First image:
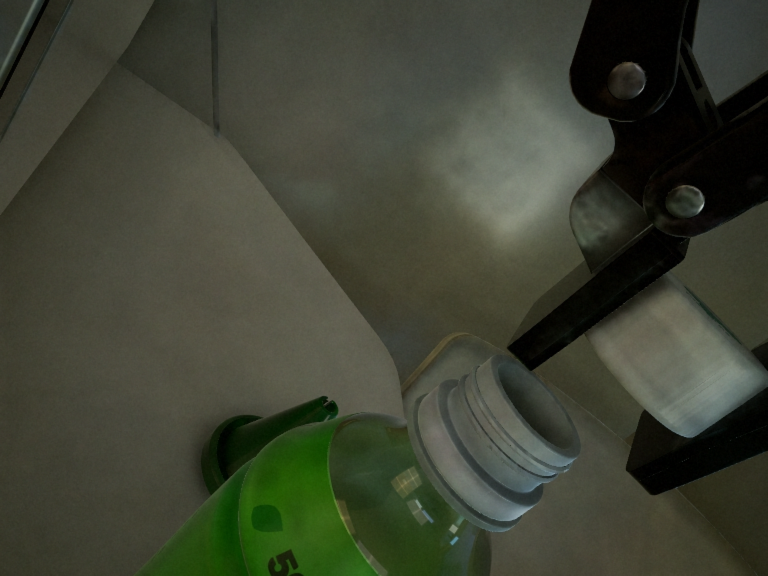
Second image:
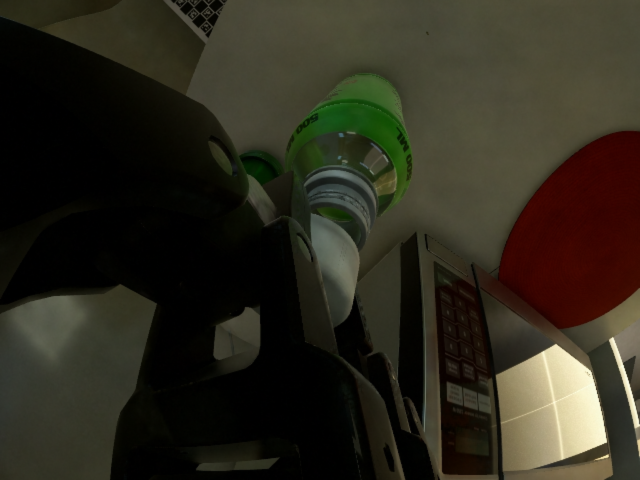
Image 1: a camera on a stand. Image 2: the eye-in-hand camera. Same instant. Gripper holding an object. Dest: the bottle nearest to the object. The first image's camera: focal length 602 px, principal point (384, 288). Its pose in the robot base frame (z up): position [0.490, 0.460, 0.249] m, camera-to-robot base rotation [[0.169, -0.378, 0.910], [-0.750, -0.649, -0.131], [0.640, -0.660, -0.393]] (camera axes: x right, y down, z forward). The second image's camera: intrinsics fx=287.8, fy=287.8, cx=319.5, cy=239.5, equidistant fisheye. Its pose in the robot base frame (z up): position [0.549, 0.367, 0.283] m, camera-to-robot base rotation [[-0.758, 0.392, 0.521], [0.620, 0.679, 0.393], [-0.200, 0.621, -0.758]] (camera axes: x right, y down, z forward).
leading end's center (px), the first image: (632, 373)
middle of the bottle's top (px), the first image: (536, 402)
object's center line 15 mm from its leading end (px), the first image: (699, 321)
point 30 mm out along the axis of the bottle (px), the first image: (659, 305)
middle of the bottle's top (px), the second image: (330, 233)
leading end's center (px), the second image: (307, 253)
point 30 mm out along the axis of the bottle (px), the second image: (310, 301)
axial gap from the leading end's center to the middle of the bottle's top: 17.8 mm
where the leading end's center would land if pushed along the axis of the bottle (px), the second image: (320, 218)
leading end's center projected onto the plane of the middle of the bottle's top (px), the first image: (561, 426)

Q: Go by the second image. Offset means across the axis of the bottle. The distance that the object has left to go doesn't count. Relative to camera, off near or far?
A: Near

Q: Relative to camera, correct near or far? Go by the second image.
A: Far

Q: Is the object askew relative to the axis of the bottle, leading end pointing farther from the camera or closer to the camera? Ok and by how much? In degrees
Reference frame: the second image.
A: 0°

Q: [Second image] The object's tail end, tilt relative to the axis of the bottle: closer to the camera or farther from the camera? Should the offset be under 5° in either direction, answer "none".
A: none

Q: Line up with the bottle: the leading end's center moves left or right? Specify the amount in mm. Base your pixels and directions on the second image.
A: right, 4.7 mm

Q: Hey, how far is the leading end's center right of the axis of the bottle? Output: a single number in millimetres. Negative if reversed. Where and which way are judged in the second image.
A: -4.7

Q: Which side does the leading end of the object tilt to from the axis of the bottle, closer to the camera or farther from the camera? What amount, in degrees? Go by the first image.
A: 0°
